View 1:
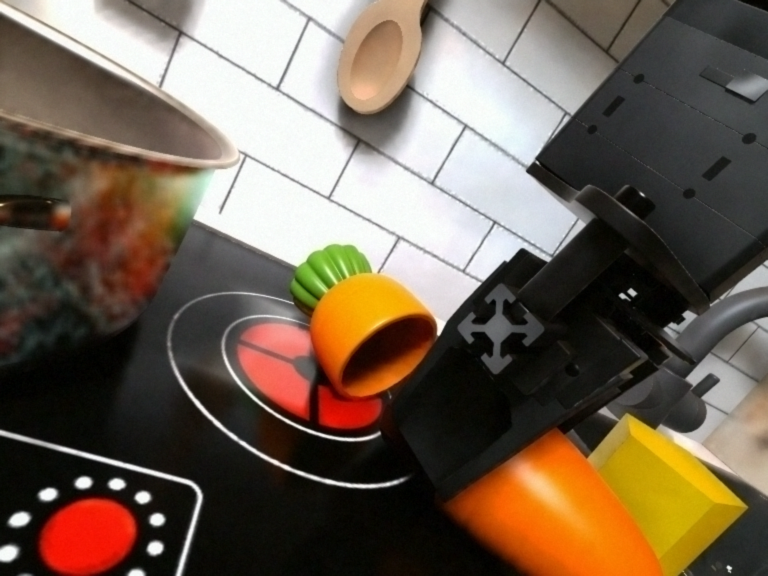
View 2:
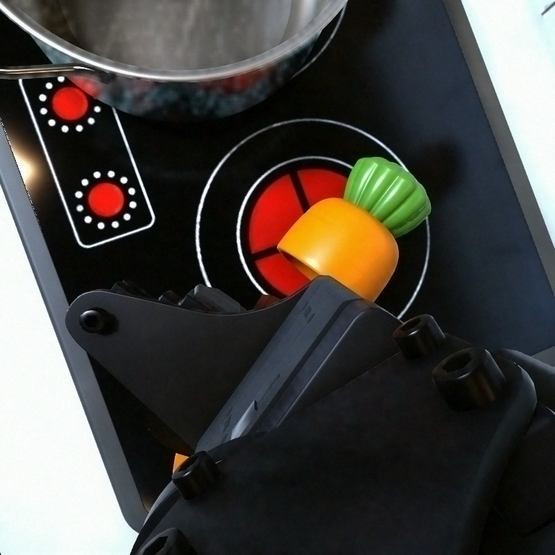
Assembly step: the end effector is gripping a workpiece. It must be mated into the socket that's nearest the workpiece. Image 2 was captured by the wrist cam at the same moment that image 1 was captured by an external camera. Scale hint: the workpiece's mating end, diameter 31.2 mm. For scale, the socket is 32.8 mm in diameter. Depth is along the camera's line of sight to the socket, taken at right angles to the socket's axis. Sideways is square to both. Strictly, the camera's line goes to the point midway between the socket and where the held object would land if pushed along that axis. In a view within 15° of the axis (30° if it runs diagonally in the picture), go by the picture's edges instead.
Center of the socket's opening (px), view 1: x=389, y=358
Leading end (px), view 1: x=419, y=396
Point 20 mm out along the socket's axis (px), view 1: x=427, y=409
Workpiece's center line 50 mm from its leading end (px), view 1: x=574, y=534
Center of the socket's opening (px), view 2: x=318, y=281
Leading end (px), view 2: x=301, y=319
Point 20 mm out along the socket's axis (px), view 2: x=282, y=327
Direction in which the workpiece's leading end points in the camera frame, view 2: [0.55, -0.81, 0.21]
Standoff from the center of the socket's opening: 13.9 mm
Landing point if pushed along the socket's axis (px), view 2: x=326, y=288
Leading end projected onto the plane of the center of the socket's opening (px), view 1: x=394, y=363
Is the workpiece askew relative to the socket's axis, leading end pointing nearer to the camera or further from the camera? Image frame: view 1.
Further
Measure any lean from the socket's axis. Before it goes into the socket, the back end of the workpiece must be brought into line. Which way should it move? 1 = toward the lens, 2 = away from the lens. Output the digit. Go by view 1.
2
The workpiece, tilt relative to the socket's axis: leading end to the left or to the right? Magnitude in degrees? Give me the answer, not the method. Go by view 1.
Left, 11°
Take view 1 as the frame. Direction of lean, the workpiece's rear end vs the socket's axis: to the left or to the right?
Right
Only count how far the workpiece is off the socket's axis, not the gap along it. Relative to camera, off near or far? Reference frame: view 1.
Far
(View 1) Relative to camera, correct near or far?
Near
